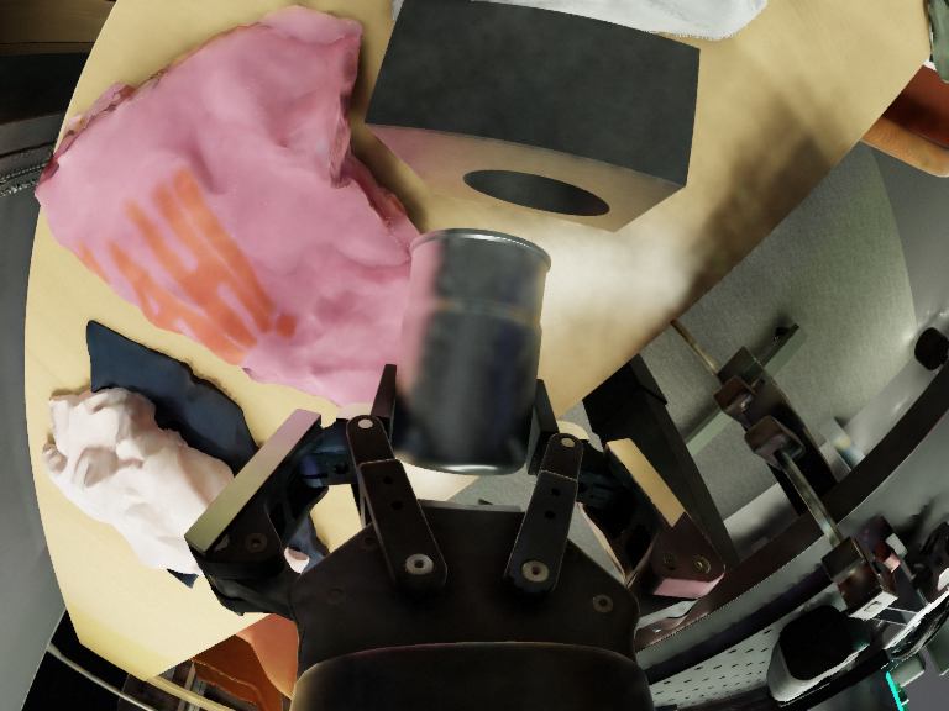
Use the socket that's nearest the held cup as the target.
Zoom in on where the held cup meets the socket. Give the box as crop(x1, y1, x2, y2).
crop(330, 100, 790, 560)
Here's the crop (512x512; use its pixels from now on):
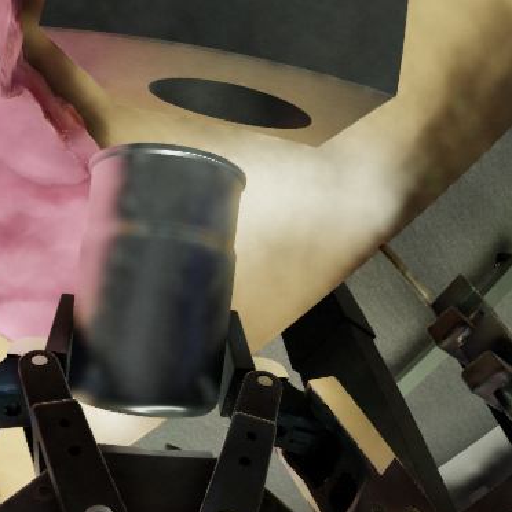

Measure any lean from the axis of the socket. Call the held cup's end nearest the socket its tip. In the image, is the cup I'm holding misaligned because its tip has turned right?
No

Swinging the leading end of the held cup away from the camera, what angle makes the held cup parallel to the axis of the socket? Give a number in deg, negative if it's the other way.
-16

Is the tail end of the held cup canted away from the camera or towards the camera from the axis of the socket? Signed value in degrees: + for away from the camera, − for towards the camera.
-16
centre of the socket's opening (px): (229, 105)
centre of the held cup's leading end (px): (167, 174)
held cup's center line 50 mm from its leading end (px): (151, 310)
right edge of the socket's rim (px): (309, 125)
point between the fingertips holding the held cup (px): (146, 320)
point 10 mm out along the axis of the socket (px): (224, 130)
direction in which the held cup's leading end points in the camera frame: [0.11, -0.99, 0.11]
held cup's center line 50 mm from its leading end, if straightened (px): (139, 305)
